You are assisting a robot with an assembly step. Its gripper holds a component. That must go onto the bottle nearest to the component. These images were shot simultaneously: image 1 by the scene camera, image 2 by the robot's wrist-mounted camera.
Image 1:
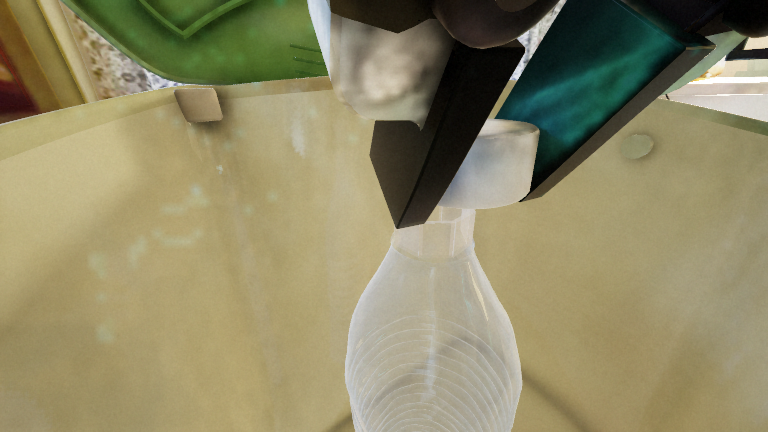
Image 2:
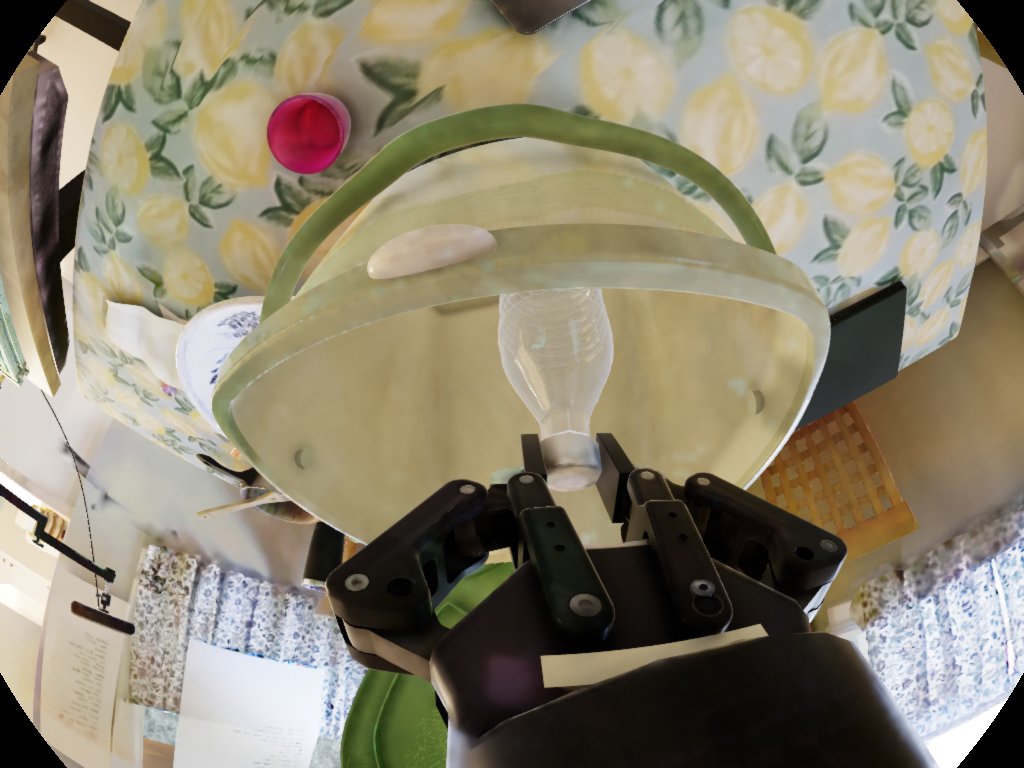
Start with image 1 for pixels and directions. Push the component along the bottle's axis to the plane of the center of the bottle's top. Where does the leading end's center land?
(459, 218)
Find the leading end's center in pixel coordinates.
(462, 187)
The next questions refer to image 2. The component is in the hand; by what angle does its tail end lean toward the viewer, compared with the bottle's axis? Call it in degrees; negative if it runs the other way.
-1
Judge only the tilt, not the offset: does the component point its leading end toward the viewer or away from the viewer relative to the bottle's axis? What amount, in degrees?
toward, 1 degree
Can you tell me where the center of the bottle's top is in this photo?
(566, 443)
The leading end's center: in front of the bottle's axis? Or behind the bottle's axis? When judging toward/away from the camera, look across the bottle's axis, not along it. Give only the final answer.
in front
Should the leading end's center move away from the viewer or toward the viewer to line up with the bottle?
away
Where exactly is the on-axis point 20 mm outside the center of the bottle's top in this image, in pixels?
(569, 483)
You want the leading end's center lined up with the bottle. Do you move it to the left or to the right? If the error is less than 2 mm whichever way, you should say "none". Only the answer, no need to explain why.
none
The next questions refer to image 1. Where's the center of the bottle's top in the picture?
(432, 205)
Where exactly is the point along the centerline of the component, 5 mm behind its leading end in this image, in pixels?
(463, 166)
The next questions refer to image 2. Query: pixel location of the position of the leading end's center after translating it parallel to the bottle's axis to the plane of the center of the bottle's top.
(564, 432)
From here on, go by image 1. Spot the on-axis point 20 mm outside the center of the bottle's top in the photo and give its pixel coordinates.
(435, 131)
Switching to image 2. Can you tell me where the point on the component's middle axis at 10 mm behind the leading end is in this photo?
(568, 470)
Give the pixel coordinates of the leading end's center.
(566, 449)
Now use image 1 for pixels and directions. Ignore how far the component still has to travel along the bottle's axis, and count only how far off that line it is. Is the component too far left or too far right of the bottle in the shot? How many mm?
Right, 7.1 mm
